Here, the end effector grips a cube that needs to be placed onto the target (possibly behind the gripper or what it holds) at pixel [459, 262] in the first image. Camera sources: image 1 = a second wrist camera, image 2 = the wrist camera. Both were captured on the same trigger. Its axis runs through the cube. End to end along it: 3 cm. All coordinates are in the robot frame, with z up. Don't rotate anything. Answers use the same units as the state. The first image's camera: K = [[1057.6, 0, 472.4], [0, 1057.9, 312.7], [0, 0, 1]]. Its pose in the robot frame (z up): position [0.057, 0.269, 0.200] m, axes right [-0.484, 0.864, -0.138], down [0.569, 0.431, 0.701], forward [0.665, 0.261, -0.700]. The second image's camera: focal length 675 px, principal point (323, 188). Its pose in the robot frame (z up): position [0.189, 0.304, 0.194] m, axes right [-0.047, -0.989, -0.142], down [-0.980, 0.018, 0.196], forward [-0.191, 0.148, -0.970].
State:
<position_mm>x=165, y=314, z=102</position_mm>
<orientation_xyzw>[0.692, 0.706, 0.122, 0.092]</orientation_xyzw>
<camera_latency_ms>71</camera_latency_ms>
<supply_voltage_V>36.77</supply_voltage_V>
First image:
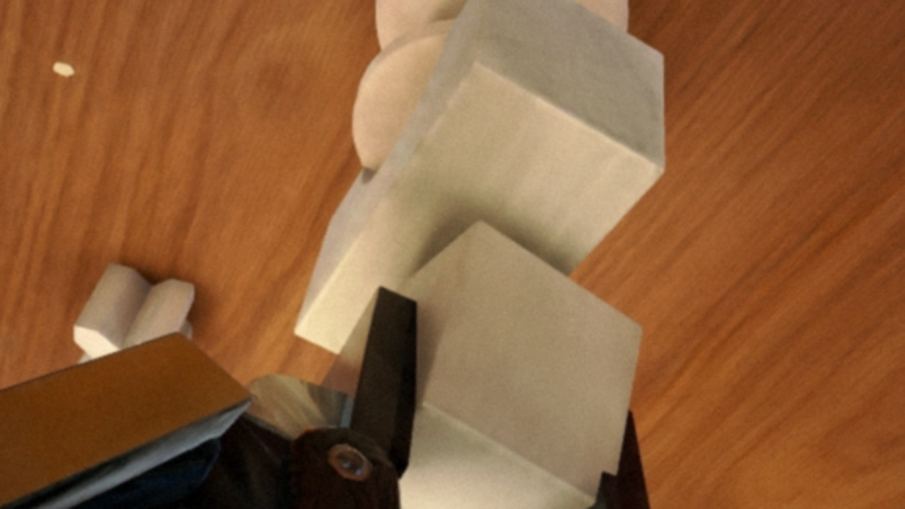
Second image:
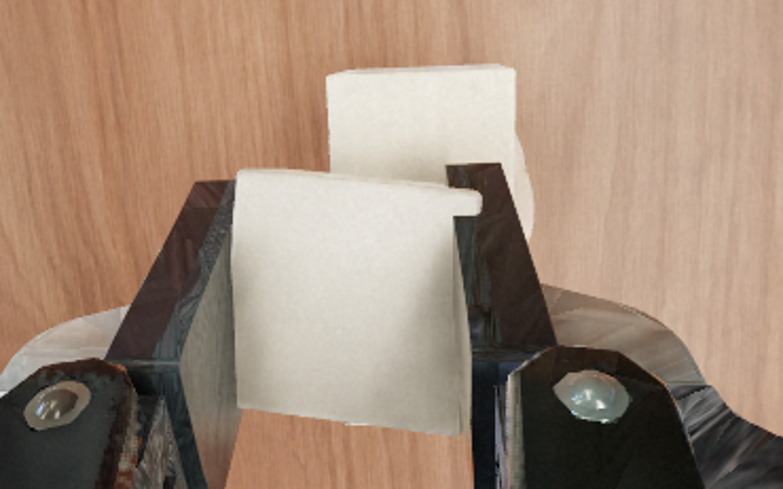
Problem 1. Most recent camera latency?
71 ms

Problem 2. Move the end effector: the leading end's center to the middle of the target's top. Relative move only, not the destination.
x=0, y=-9, z=-5
